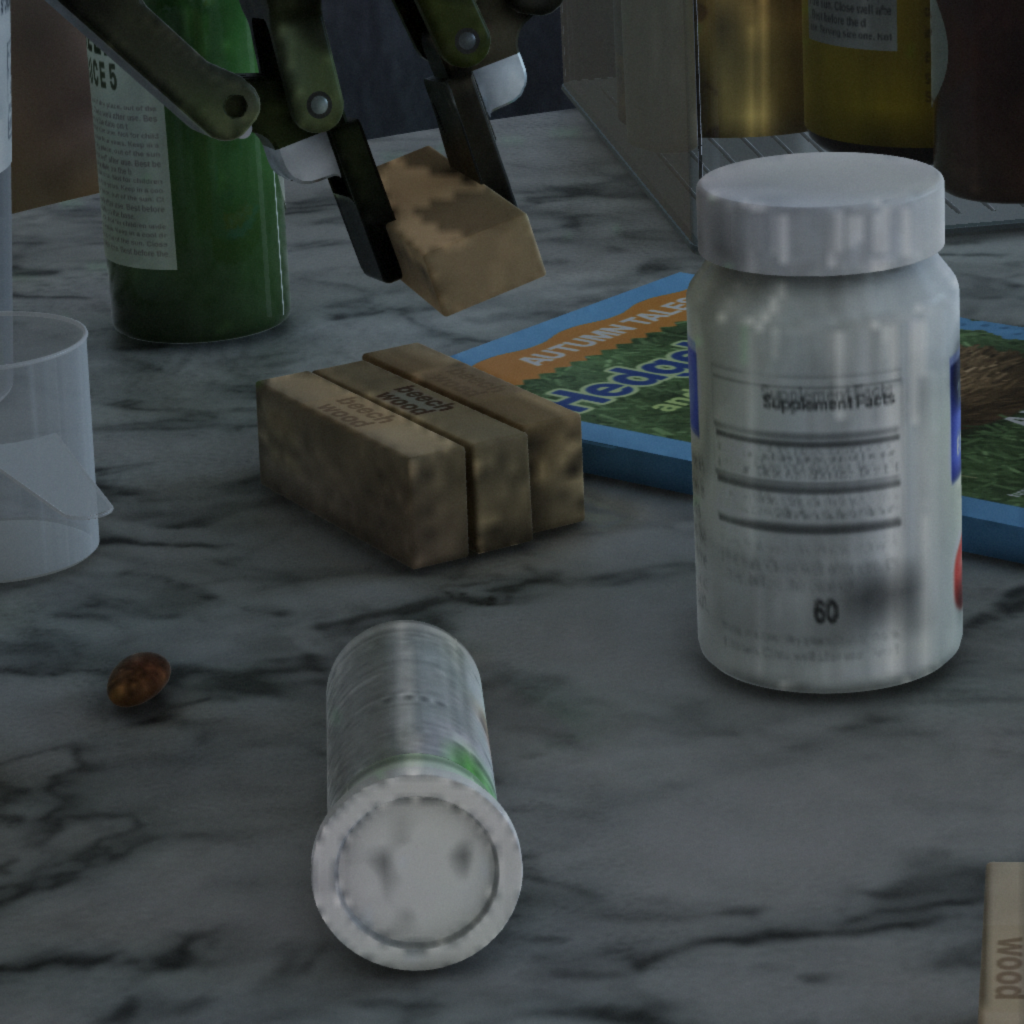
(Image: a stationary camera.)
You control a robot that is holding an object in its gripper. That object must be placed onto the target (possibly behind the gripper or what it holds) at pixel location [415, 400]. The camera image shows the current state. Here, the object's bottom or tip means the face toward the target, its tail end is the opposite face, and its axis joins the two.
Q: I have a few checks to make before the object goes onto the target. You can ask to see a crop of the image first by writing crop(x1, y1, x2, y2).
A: crop(290, 70, 730, 510)
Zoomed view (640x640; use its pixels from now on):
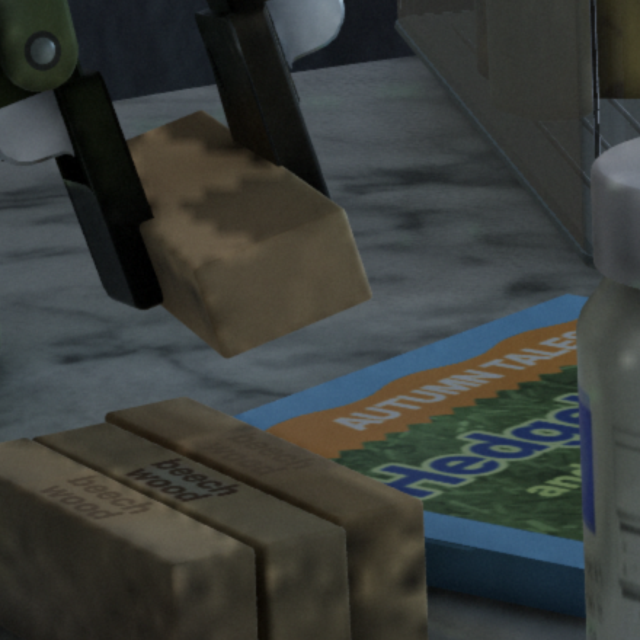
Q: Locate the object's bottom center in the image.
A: (229, 275)
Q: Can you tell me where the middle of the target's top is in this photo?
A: (182, 480)
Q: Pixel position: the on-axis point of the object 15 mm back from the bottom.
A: (200, 188)
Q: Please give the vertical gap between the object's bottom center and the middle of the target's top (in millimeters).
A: 25.9 mm
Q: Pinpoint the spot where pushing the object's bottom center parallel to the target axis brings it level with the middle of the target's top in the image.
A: (238, 434)
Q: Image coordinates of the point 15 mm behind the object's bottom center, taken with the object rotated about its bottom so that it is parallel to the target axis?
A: (223, 182)
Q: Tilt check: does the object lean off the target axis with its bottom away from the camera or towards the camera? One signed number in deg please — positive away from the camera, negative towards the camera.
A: 4
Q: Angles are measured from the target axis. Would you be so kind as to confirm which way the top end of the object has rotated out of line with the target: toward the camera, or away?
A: Toward
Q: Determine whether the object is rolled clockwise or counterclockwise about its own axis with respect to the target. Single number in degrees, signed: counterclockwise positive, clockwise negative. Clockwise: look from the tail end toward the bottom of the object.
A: -13
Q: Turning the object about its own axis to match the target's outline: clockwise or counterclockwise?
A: counterclockwise
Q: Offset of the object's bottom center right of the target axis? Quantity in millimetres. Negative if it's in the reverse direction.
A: 9.1
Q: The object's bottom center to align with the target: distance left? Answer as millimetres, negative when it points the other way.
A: 9.1
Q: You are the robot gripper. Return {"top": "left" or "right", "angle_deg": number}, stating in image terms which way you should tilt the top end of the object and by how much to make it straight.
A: {"top": "right", "angle_deg": 14}
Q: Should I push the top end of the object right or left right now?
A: Right
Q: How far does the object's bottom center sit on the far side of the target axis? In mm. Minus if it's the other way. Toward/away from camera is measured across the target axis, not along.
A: 23.6
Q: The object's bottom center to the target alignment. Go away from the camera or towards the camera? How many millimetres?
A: towards, 23.6 mm
